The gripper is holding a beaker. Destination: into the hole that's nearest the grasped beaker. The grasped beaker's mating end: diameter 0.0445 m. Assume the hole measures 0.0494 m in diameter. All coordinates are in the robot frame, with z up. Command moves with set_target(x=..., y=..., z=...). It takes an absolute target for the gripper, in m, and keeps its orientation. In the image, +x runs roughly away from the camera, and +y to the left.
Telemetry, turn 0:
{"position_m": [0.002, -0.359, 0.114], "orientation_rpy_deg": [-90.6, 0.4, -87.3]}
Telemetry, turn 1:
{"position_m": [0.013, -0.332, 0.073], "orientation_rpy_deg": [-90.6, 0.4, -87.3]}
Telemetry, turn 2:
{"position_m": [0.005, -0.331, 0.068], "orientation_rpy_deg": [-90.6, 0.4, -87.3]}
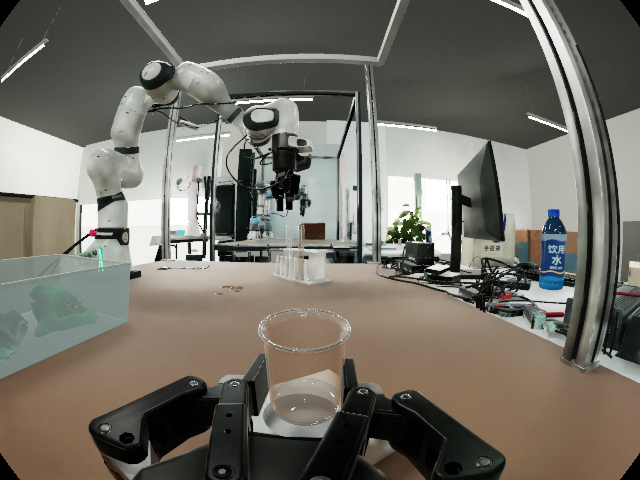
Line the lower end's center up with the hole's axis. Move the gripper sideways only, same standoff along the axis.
set_target(x=0.004, y=-0.328, z=0.068)

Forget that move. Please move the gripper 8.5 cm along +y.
set_target(x=0.005, y=-0.246, z=0.068)

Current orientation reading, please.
[-90.6, 0.4, -87.3]

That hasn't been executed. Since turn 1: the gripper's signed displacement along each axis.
[-0.008, 0.001, -0.005]
